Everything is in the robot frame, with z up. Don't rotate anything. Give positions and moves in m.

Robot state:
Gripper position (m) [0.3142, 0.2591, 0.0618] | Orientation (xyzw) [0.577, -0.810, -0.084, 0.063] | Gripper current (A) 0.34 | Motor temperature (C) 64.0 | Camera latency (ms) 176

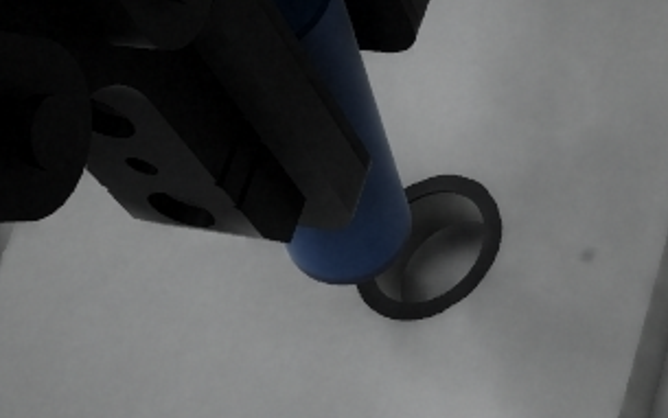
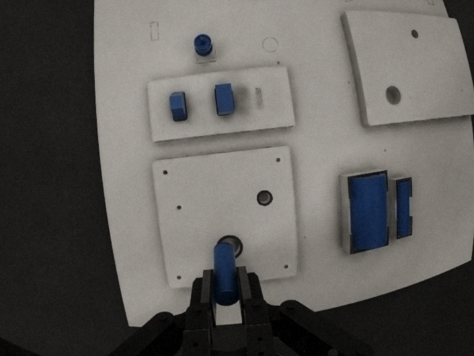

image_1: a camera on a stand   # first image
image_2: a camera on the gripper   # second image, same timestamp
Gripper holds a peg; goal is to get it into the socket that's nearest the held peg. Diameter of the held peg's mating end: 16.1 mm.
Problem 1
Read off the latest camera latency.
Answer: 176 ms
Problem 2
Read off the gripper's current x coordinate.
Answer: 0.3142
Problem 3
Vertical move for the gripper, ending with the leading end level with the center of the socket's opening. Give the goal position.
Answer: [0.3142, 0.2591, 0.0495]
